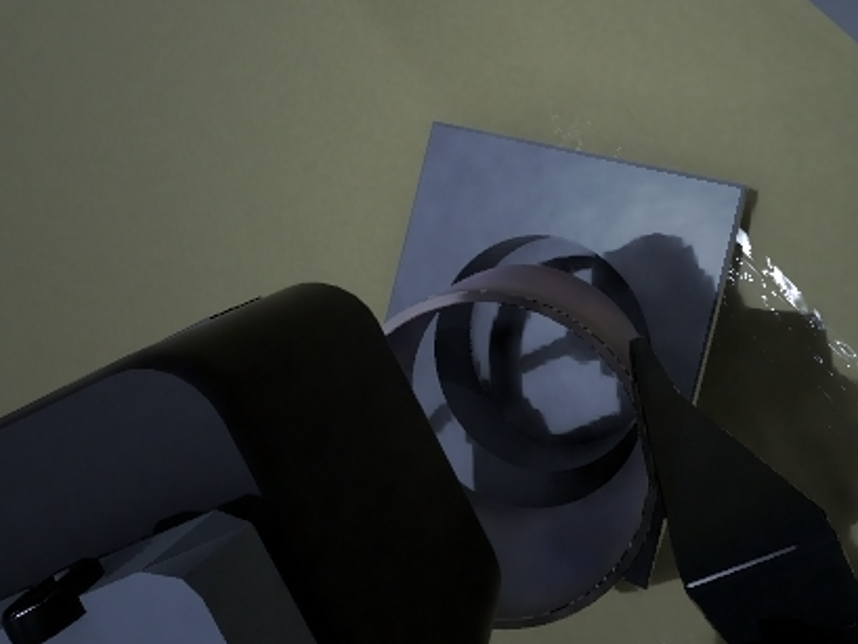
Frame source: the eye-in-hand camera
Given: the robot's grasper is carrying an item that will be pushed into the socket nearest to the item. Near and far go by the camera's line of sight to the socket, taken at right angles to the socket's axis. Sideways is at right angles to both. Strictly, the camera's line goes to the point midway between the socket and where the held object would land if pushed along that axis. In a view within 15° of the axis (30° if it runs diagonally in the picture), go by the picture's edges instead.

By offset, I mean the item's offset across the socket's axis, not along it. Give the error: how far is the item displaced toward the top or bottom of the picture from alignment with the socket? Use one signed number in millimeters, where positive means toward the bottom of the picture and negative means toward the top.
+10.0 mm
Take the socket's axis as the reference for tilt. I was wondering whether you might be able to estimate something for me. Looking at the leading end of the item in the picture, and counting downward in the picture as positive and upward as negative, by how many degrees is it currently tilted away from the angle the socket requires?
-10°
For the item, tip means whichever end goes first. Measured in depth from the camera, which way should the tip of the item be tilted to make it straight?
Toward the camera
